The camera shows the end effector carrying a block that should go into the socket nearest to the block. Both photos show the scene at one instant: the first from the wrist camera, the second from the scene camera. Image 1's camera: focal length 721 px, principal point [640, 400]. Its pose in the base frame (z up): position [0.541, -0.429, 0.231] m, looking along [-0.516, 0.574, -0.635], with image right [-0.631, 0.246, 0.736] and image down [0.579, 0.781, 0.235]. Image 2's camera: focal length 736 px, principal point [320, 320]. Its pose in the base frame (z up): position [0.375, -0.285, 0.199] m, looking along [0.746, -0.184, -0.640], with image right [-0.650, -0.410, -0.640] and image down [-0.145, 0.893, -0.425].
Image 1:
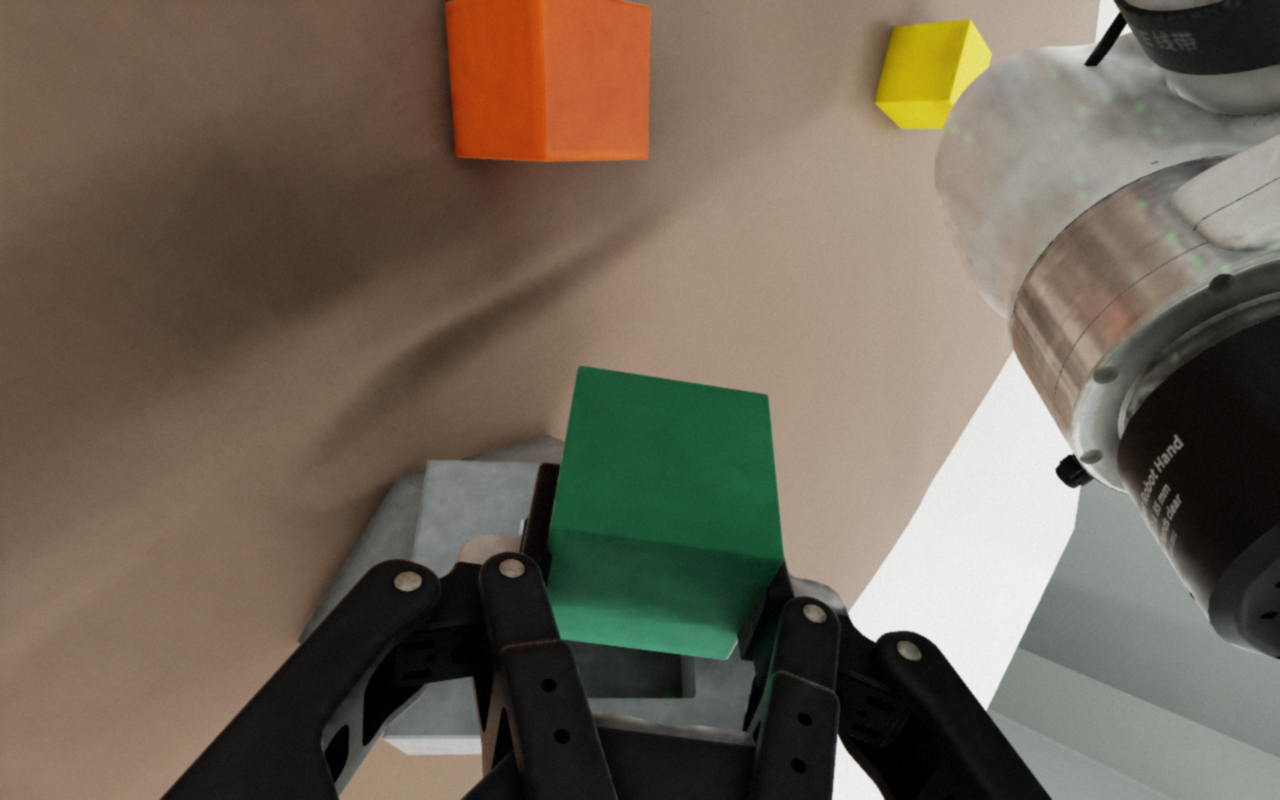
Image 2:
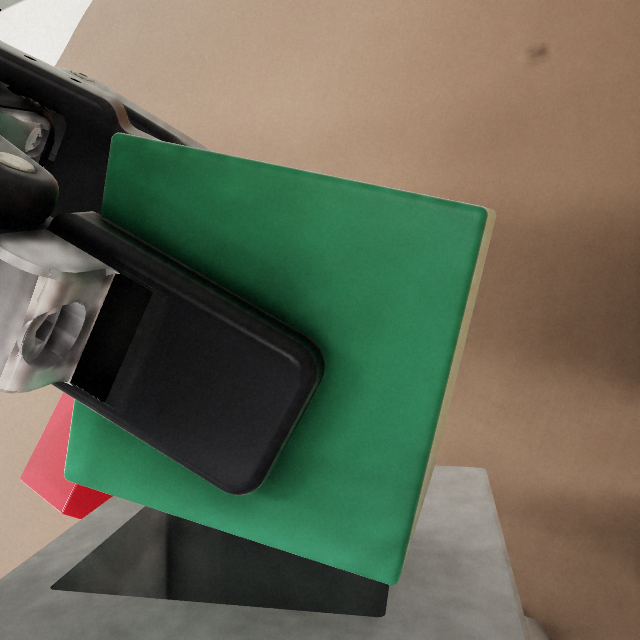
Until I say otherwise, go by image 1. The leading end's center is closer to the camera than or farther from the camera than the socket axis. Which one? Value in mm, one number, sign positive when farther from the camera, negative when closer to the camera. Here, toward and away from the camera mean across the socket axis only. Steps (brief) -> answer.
Image 1: leading end at [638, 565], socket at [603, 603]
Image 2: leading end at [275, 471], socket at [252, 538]
Let g be the gap along the axis, d the offset away from image 1's camera, and s the offset to the right in image 1
s ≈ 7.9 mm
In image 1 it looks 11.0 mm out along the axis: 0.29 g + 0.96 d - 0.06 s = 11.0
In image 2 it looks 10.3 mm out along the axis: 0.93 g - 0.14 d - 0.33 s = 10.3
Solving: g = 15.0 mm, d = 7.4 mm
Answer: +7.4

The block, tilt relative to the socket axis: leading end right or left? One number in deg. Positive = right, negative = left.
-3

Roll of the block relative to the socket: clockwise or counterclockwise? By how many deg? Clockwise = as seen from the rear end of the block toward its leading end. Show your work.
Across its leading end, its midline runs from [550, 553] to [725, 576]
Matched to the socket, that would run from [549, 560] to [725, 569]
So it's rolled about 5° clockwise
Answer: Clockwise, 5°

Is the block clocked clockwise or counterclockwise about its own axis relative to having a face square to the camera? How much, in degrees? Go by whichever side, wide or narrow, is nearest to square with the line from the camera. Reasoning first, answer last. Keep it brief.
Across its leading end, its midline runs from [550, 553] to [725, 576]
Square to the camera, that would run from [554, 538] to [724, 591]
So it's rolled about 11° counterclockwise
Answer: Counterclockwise, 11°

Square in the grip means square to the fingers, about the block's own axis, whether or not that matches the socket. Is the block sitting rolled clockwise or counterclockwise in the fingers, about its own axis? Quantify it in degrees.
0°

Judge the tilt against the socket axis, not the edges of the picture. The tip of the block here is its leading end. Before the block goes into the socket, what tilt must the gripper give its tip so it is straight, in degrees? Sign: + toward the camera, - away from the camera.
-12°

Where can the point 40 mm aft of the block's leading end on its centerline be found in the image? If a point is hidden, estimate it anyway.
[665, 474]

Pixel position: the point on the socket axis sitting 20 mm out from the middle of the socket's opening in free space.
[606, 580]

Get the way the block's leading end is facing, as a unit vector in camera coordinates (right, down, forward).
[-0.16, 0.69, 0.71]

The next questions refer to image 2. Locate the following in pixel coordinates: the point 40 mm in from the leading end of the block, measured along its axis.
[324, 230]

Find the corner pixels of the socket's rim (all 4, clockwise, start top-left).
[47, 589], [166, 487], [400, 501], [384, 617]

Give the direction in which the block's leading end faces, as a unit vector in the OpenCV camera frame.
[-0.20, 0.96, 0.19]

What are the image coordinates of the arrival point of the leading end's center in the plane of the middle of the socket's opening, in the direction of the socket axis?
[274, 561]

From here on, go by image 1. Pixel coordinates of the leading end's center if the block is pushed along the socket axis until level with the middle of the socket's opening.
[634, 582]

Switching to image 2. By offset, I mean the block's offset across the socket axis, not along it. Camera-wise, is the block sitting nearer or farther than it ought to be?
nearer
